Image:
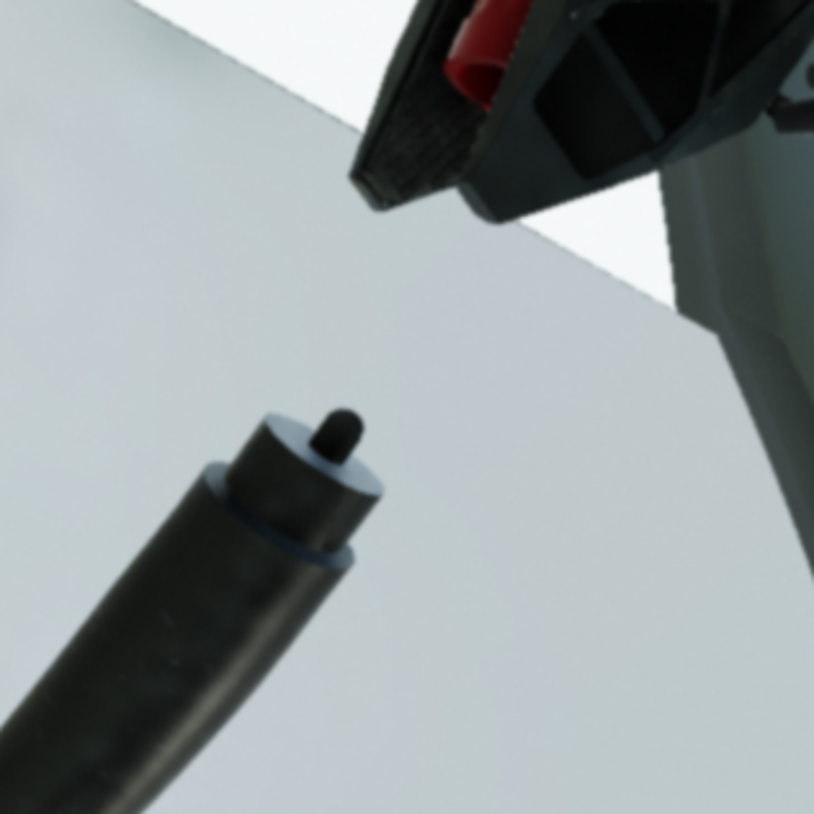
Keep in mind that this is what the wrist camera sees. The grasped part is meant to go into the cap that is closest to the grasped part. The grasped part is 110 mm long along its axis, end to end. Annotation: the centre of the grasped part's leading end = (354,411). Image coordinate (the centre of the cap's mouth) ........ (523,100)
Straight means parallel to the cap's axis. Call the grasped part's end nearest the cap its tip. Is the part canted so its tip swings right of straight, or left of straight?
Right

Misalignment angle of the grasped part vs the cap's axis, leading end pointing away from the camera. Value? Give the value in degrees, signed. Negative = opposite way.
-7

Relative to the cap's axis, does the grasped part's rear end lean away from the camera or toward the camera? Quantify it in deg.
Away, 7°

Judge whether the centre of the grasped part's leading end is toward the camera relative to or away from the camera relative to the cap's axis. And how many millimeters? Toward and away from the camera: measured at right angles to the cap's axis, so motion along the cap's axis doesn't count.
Toward, 0.8 mm
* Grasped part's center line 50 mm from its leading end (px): (88,751)
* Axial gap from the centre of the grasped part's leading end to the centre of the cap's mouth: 35.7 mm
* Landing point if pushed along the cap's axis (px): (506,90)
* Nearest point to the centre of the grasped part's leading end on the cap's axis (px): (373,419)
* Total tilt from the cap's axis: 10°
